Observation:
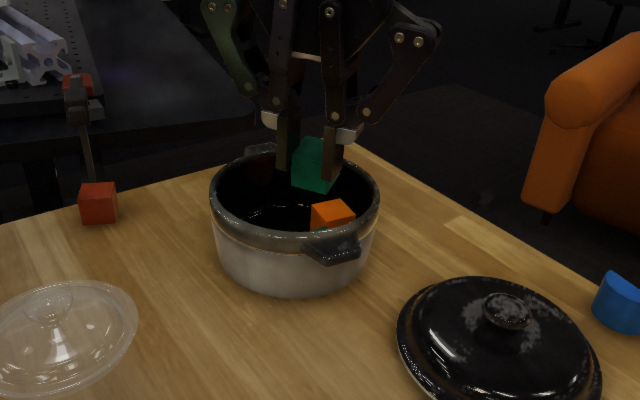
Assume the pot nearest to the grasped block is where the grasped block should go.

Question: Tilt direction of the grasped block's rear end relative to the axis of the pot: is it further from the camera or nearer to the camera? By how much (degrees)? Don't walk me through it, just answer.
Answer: 8° nearer
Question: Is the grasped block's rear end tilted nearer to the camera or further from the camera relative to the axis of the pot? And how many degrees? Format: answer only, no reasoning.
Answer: 8° nearer
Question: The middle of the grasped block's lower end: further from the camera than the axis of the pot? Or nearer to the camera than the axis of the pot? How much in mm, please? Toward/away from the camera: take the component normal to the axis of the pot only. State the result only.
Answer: 20.2 mm nearer
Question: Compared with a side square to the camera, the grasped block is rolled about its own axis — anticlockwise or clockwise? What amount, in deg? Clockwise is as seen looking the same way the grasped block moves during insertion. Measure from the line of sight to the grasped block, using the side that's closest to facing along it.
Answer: 22° clockwise
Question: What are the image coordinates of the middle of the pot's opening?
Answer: (295, 185)
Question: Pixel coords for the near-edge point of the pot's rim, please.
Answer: (292, 231)
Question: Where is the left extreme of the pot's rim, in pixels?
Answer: (216, 182)
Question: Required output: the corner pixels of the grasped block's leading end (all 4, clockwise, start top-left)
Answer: (306, 165), (339, 174), (326, 195), (291, 186)
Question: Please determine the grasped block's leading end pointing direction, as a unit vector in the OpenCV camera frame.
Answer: [-0.01, 0.77, 0.63]
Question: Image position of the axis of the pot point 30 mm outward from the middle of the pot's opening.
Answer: (297, 148)
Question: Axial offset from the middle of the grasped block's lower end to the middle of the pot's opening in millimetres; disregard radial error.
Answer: 17.3 mm
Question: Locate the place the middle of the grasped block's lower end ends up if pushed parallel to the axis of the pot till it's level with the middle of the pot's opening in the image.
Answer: (314, 201)
